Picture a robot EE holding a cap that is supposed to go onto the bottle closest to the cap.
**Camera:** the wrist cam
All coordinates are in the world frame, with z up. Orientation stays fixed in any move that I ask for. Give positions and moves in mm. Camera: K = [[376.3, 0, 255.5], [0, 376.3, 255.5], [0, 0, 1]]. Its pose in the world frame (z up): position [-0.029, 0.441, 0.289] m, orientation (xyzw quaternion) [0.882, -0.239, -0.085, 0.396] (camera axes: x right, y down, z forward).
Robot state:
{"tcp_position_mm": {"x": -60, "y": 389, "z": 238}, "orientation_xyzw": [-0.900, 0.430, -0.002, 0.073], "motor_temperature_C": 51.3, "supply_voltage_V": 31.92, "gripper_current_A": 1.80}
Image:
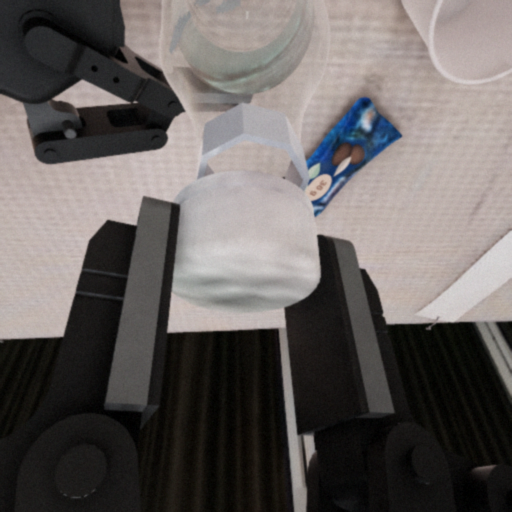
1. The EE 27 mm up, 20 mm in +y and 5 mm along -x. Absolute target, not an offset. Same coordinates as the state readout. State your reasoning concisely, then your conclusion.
Now at {"x": -60, "y": 389, "z": 238}
Move by {"x": -5, "y": 20, "z": 27}
x: -60 - 5 = -65
y: 389 + 20 = 409
z: 238 + 27 = 265
Answer: {"x": -65, "y": 409, "z": 265}
